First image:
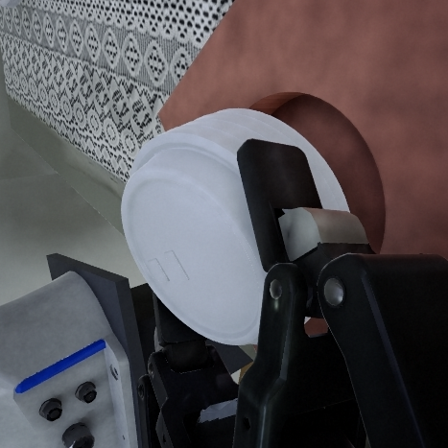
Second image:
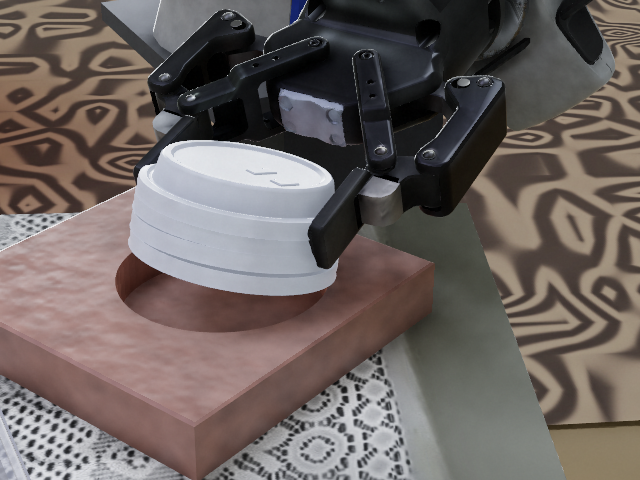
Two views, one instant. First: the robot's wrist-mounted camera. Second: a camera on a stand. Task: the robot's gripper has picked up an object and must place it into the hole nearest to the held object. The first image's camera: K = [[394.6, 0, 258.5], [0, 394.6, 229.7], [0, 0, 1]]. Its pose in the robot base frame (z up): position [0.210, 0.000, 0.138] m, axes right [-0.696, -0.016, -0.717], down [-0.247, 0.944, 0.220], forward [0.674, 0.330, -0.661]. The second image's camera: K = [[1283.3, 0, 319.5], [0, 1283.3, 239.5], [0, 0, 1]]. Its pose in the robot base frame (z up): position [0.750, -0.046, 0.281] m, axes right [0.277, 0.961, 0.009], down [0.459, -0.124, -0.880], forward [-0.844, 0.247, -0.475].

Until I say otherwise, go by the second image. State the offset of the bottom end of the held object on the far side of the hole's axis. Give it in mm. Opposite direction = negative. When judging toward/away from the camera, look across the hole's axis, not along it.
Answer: -5

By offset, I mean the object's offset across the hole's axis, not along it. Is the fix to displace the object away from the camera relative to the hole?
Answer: Yes

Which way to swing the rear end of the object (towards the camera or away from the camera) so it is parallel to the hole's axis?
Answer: towards

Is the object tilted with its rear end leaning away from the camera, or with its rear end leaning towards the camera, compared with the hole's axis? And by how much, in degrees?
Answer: away, 12°

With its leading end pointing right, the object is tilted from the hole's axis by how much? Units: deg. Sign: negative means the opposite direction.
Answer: -11

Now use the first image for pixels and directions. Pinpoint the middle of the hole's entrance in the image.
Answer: (286, 205)

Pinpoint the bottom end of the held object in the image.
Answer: (257, 213)

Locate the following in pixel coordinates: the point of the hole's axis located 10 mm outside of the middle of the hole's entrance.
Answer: (269, 209)

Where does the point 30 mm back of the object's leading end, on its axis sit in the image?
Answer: (205, 252)

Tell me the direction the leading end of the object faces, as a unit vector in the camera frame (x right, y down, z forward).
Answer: [0.58, -0.46, 0.67]

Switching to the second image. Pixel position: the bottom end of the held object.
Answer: (232, 258)

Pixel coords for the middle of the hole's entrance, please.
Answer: (223, 275)

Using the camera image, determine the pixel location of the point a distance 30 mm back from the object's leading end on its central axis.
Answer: (245, 185)

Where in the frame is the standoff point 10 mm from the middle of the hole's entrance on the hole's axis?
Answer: (222, 253)

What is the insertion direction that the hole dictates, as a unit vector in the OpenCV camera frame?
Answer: [-0.01, 0.88, 0.48]

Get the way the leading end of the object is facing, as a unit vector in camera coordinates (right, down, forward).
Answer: [-0.18, 0.95, 0.27]

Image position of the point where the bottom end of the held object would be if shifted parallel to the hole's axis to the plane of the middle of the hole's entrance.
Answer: (233, 281)

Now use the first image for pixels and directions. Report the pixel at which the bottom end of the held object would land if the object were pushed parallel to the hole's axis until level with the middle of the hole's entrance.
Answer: (275, 209)
